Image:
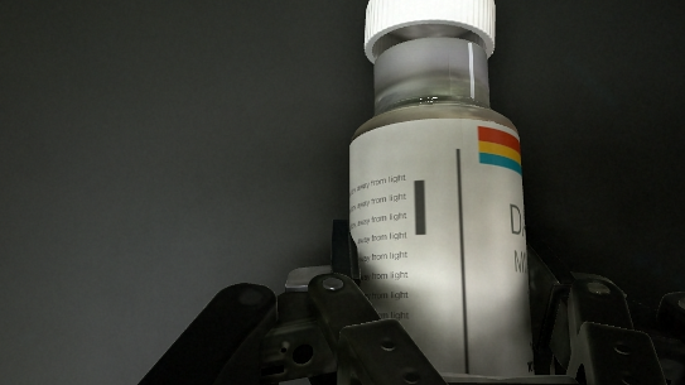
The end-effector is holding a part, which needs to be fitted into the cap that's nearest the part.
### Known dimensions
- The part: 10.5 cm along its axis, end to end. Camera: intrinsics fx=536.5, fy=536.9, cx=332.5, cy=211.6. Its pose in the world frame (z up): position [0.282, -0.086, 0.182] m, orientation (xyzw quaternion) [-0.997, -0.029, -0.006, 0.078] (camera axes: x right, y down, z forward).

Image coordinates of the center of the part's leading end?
(429, 64)

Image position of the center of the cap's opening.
(428, 51)

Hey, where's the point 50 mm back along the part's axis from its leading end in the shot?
(434, 222)

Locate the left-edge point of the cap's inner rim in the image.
(371, 52)

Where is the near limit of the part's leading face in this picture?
(430, 37)

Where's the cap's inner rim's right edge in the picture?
(486, 50)

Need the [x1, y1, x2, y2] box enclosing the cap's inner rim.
[371, 23, 486, 75]

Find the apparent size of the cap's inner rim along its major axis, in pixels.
114 px

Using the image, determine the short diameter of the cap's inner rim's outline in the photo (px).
51 px

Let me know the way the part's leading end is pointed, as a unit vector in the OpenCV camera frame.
[0.00, -0.98, 0.18]

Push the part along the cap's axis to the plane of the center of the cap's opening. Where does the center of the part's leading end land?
(429, 54)

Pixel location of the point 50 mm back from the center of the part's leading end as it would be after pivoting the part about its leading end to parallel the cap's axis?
(424, 222)

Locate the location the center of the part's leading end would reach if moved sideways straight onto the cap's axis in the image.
(427, 62)

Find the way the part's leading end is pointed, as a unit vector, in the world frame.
[-0.05, 1.00, -0.03]

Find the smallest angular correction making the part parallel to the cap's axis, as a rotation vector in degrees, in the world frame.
[2, 0, -3]

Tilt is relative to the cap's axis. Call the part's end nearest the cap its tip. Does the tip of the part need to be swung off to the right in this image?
Yes.

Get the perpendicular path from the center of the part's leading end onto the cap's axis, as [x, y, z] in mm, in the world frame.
[-0.9, 0.0, 1.7]

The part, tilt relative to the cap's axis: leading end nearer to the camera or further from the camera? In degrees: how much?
Further, 1.0°
